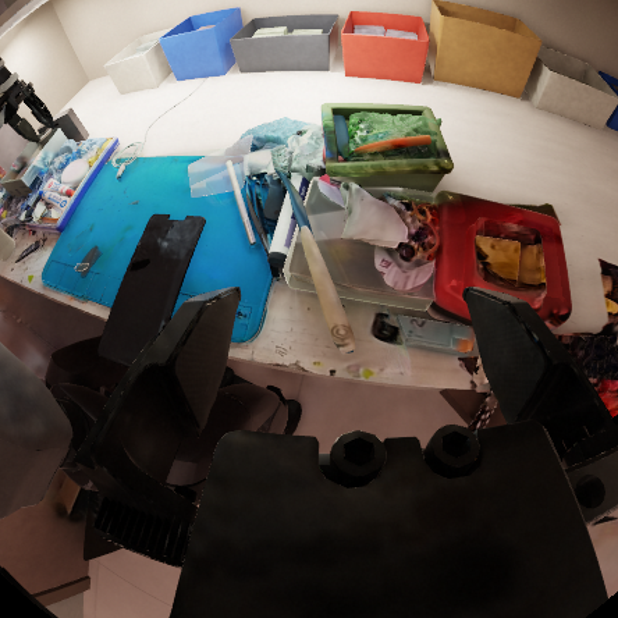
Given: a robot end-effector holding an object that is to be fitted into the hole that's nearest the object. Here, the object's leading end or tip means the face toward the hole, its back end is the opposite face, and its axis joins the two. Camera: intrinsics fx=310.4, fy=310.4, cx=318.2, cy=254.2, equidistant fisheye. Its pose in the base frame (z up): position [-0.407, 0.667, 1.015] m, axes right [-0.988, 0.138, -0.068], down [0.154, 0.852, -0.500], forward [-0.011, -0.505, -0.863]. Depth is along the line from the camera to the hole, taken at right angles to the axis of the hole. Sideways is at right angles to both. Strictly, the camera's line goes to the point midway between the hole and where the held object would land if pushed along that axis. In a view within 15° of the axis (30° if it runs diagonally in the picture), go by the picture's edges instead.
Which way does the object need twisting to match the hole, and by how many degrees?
Clockwise, 8°

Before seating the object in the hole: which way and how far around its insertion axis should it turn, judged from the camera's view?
clockwise 8°

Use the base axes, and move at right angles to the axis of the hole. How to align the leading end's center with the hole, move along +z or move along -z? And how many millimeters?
Can't tell exactly from this view: somewhere between 12.0 mm -z and 0.0 mm. A closer look or another angle would help.

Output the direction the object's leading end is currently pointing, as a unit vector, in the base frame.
[0.13, -0.99, 0.01]

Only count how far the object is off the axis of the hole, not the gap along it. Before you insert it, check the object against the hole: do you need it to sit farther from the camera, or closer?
Farther

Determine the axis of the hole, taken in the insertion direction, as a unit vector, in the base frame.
[0.00, -1.00, 0.00]

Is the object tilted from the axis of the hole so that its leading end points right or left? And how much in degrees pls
3° left
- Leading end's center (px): [47, 131]
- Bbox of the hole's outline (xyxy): [42, 122, 59, 132]
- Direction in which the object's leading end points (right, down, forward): [-0.26, -0.83, 0.49]

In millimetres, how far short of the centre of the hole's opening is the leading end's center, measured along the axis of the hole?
Hard to tell from this far: about 20 to 83 mm. A closer look would help.
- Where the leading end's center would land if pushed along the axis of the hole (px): [54, 121]
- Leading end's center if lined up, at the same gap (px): [44, 137]
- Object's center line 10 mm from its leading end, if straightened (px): [45, 135]
